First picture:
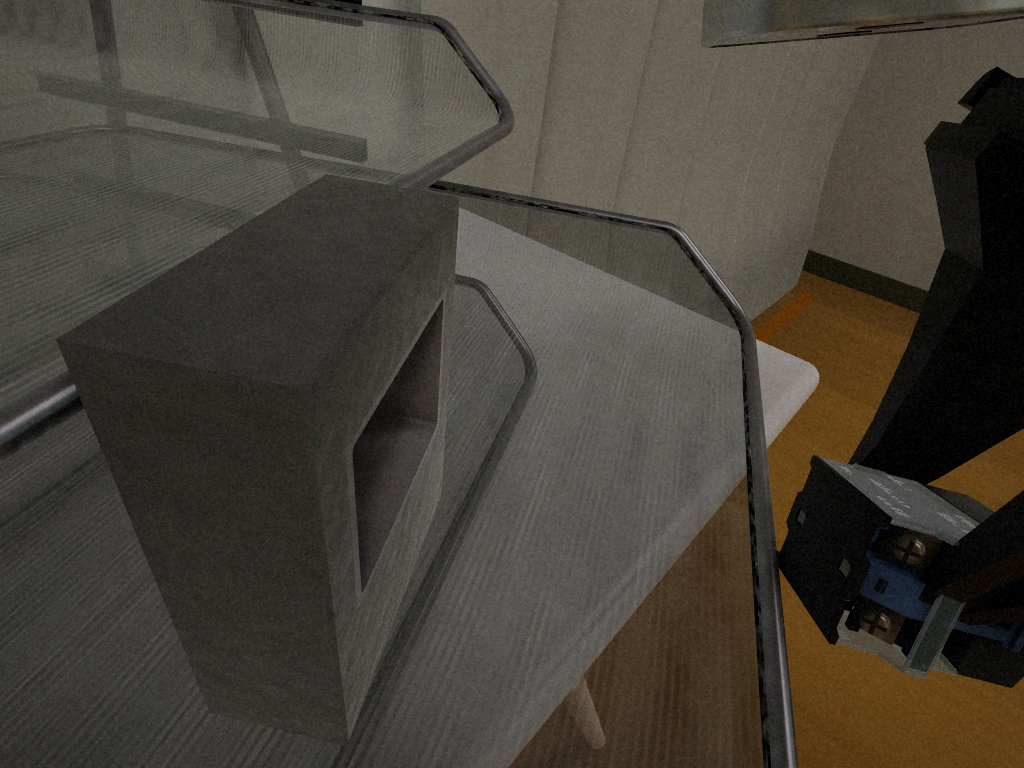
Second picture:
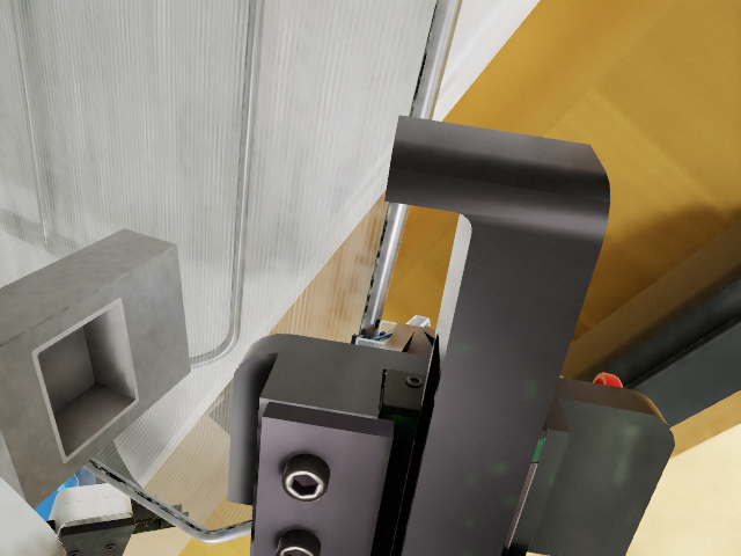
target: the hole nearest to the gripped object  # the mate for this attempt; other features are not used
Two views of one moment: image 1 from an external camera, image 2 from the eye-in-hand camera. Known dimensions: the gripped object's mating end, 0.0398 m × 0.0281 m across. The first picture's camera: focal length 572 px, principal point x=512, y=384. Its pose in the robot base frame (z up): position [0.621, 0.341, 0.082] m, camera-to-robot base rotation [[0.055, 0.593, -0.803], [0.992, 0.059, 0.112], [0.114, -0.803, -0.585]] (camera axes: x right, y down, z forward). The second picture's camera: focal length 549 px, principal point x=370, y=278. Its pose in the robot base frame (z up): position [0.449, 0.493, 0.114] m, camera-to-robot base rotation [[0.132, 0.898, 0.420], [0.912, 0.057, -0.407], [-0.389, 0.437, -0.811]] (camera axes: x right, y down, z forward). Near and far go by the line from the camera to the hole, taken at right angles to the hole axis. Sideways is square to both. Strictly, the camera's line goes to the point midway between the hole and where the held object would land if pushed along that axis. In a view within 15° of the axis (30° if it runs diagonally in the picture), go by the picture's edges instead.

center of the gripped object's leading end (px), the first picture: x=820, y=539
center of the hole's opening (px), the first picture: x=406, y=433
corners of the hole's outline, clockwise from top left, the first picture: x=443, y=297, x=437, y=425, x=361, y=595, x=352, y=448
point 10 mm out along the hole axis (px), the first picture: x=462, y=445
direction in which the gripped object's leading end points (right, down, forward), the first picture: [-0.97, -0.25, 0.03]
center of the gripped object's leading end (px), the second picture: x=356, y=374
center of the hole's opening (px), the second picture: x=92, y=379
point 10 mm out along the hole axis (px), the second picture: x=115, y=389
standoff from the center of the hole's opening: 85.7 mm
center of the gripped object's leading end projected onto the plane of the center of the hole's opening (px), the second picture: x=136, y=299
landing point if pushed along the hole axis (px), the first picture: x=432, y=459
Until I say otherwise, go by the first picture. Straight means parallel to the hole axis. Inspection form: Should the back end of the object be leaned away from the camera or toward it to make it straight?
The back end should be leaned 2.9° toward the camera.
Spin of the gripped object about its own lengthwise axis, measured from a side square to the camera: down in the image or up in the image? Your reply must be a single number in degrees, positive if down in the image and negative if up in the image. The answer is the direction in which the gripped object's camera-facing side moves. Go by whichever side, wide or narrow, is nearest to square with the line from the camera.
22.0
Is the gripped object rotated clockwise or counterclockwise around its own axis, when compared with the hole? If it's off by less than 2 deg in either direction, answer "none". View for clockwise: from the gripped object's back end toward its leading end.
clockwise
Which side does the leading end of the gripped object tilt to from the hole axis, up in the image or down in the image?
up
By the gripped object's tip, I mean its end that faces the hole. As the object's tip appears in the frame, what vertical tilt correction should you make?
Tip tilted down
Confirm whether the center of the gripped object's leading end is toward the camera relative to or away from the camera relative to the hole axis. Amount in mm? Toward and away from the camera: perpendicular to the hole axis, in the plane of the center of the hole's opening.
away, 30.0 mm
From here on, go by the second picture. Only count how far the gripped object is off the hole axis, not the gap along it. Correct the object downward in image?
Yes
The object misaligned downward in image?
No
